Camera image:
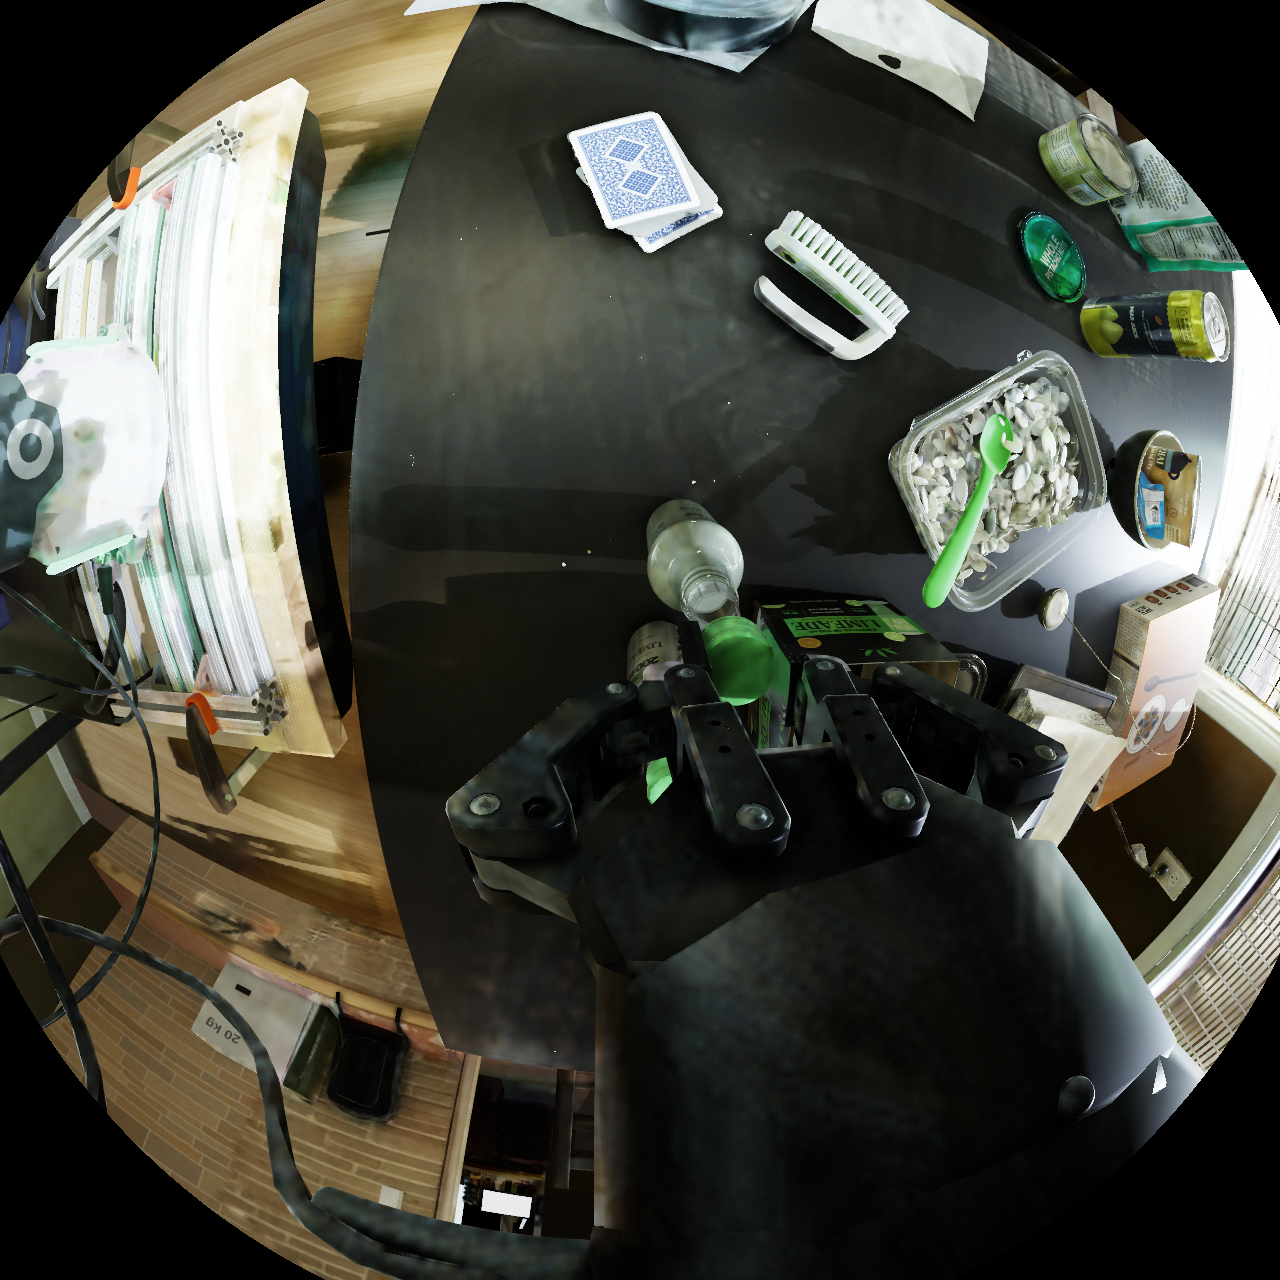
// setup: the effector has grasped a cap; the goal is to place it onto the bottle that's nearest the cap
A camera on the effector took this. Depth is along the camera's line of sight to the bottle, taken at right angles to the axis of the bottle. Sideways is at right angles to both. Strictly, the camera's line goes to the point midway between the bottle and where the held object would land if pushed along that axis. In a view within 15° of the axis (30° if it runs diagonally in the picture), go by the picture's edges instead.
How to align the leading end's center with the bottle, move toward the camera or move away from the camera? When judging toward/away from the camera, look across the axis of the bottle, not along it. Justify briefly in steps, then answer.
Leading end at [729, 649], bottle at [716, 615]
Gap along the axis ≈ 25.3 mm
Pushed straight on, it lands at [718, 621]
Its miss has a component of 6.5 px away from the camera
Scale that way ≈ 2.34 px/mm
Offset = 6.5 / 2.34 = 2.8 mm
Answer: toward

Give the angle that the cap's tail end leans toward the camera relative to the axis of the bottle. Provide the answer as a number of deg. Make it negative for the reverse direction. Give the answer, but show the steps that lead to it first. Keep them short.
Leading end at [729, 649]
10 mm back along its center line: [734, 662]
If it were straight, that would be at [734, 662]
The difference has a component of 0.1 px toward the camera
At about 2.66 px/mm, that's 0.1 / 2.66 = 0.0 mm
Its tail end leans asin(0.0 / 10) = 0° that way
Answer: 0

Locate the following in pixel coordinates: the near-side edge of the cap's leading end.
[716, 618]

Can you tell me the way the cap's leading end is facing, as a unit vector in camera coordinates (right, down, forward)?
[-0.01, -0.41, 0.91]

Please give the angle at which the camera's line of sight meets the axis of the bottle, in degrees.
23°

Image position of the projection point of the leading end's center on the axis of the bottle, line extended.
[727, 642]
